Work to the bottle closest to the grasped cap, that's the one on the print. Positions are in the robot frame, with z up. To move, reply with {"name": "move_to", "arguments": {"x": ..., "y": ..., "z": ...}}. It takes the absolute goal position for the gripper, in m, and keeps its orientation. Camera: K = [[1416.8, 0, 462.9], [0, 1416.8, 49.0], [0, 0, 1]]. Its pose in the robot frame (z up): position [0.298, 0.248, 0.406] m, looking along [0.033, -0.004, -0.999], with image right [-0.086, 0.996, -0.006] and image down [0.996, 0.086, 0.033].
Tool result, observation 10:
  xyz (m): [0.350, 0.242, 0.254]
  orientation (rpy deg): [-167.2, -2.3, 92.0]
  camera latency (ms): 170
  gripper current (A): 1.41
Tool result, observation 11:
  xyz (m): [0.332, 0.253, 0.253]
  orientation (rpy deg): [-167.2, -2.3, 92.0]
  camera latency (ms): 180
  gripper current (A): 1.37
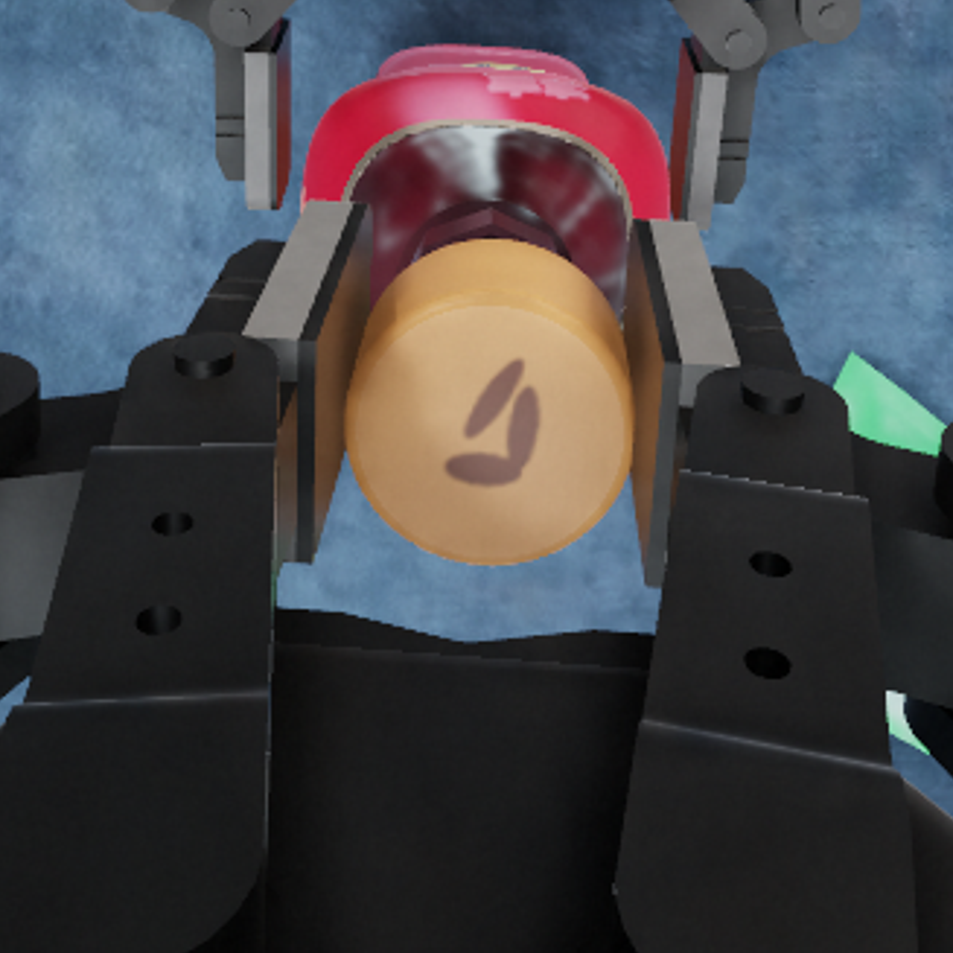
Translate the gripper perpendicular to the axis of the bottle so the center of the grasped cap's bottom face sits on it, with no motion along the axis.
{"name": "move_to", "arguments": {"x": 0.333, "y": 0.253, "z": 0.253}}
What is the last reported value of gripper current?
1.37 A
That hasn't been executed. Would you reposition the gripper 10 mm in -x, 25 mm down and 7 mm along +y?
{"name": "move_to", "arguments": {"x": 0.322, "y": 0.260, "z": 0.228}}
